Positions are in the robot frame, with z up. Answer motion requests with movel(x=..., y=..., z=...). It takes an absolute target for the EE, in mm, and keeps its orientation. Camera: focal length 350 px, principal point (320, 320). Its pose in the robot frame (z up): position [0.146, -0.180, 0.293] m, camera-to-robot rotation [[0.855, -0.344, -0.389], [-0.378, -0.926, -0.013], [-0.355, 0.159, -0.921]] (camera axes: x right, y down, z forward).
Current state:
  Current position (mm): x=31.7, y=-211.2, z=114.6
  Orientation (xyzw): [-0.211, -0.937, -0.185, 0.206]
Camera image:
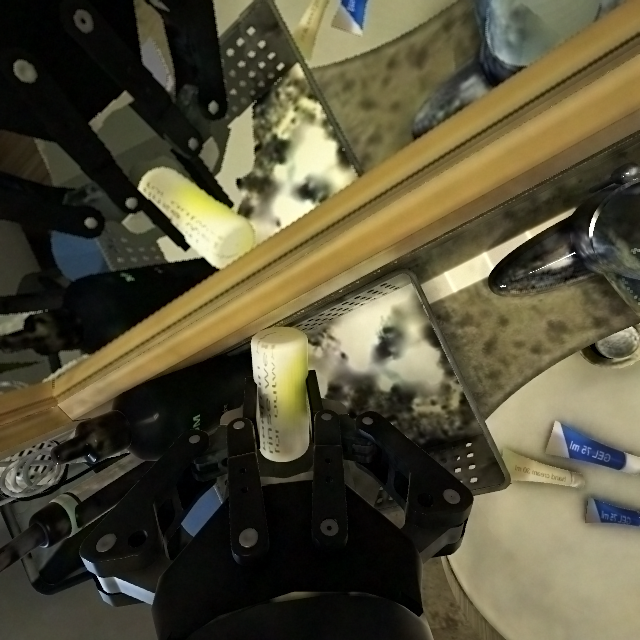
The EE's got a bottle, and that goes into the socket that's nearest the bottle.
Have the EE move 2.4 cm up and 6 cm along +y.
movel(x=31.7, y=-151.2, z=138.6)
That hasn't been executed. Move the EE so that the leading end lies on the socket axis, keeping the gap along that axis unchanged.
movel(x=30.9, y=-210.6, z=112.6)
